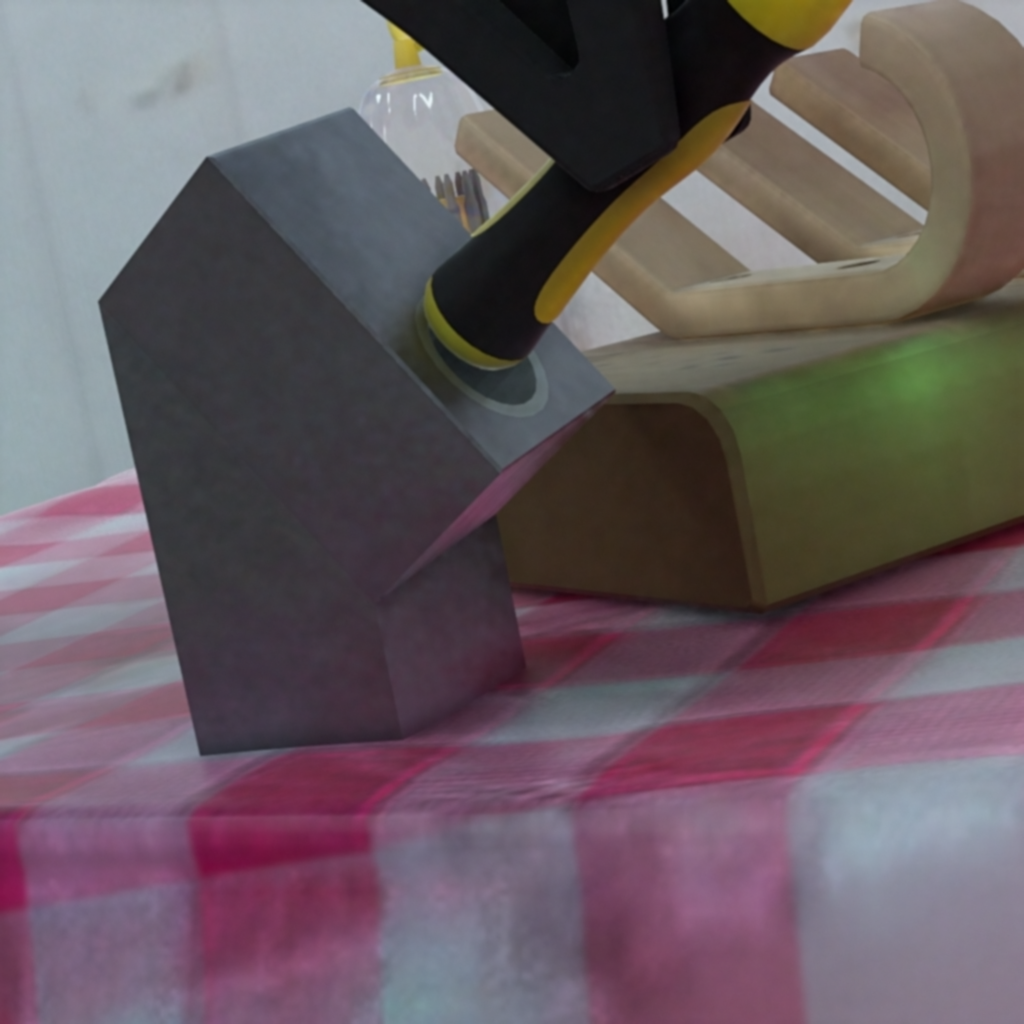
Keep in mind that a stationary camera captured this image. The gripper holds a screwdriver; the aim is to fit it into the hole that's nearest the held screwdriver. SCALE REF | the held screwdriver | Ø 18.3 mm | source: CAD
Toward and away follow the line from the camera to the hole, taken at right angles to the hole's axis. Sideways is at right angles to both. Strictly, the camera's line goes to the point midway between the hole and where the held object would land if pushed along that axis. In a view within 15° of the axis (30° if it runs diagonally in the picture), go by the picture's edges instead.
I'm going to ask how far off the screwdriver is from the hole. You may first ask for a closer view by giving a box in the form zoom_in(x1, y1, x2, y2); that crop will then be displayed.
zoom_in(290, 50, 880, 640)
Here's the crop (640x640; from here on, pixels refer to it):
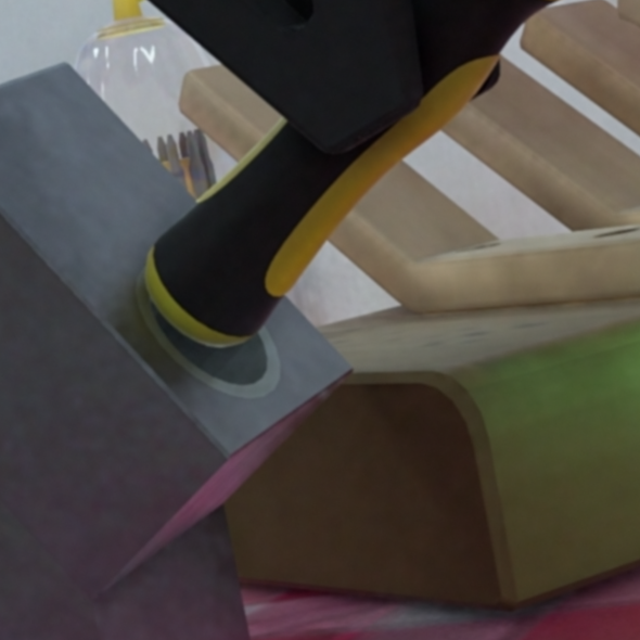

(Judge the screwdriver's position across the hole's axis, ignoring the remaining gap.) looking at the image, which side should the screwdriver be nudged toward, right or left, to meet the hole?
right

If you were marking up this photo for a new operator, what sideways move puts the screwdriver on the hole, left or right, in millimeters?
Right, 4.0 mm

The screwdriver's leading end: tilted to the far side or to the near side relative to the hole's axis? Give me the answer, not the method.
far side

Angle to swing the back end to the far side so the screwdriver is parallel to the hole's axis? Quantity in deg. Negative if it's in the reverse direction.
3
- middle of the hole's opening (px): [209, 328]
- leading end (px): [188, 307]
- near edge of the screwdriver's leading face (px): [165, 331]
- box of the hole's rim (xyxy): [149, 272, 267, 385]
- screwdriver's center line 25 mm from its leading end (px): [295, 187]
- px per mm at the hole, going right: 7.4
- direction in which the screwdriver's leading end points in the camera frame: [-0.57, 0.57, 0.59]
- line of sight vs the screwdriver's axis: 56°
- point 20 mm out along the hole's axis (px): [298, 231]
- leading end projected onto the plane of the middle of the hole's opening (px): [186, 309]
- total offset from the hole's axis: 4.0 mm
